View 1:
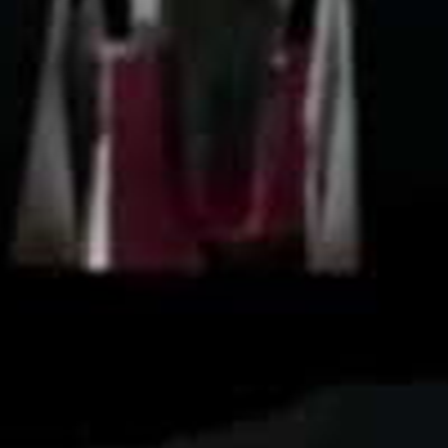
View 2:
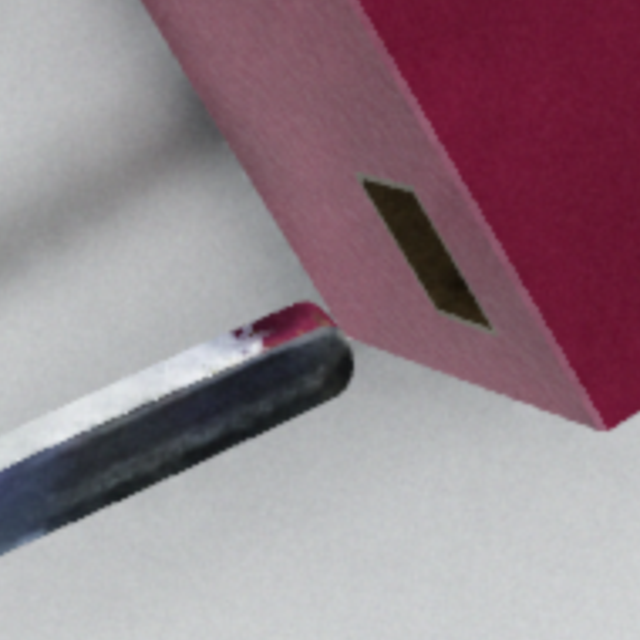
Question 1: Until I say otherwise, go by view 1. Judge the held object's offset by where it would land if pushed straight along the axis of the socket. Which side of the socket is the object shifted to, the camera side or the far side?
The far side, 3 mm.
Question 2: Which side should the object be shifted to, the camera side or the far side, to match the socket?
The camera side, 3 mm.
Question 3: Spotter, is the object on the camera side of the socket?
No
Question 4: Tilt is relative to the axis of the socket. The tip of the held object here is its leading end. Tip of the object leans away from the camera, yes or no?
No
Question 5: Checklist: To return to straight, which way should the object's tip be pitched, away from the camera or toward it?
The tip should be pitched 3° away from the camera.
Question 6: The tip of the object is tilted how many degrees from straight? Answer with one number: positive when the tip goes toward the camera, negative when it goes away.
+3°
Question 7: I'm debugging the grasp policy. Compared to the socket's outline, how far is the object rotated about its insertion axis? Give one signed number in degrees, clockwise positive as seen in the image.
23°
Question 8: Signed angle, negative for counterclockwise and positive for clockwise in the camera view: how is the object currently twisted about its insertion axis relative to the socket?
23°
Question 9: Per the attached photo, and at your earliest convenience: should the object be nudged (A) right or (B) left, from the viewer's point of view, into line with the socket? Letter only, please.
A
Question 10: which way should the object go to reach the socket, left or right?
right
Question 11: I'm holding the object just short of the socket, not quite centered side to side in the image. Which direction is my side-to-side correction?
Rightward.
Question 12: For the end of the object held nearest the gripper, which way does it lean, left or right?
right
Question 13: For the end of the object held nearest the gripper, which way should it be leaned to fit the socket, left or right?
left
